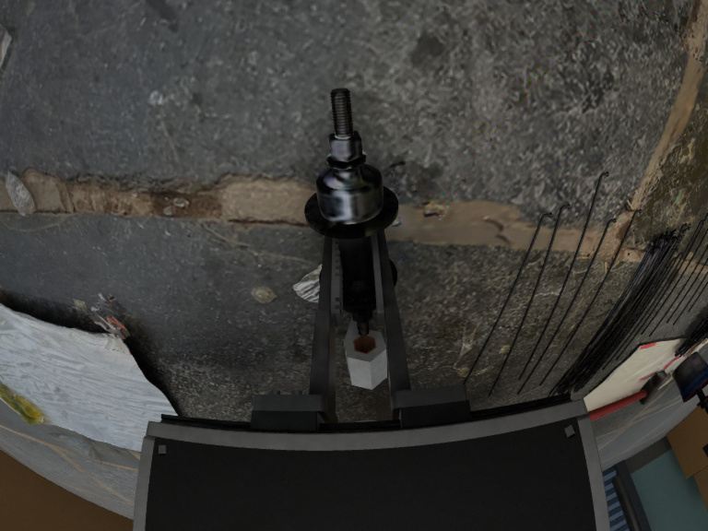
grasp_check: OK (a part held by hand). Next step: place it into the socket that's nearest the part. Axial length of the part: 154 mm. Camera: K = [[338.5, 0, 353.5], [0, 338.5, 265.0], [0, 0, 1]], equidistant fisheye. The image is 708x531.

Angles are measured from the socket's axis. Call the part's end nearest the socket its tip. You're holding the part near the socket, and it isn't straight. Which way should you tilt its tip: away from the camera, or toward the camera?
toward

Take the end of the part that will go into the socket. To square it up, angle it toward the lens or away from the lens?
Toward the lens

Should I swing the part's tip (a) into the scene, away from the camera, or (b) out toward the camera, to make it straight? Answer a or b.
b

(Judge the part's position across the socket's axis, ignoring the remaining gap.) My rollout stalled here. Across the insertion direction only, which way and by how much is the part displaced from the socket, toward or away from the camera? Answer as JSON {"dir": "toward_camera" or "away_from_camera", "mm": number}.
{"dir": "away_from_camera", "mm": 5.1}

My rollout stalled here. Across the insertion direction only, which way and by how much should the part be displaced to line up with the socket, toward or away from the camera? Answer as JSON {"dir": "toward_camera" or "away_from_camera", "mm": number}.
{"dir": "toward_camera", "mm": 5.1}
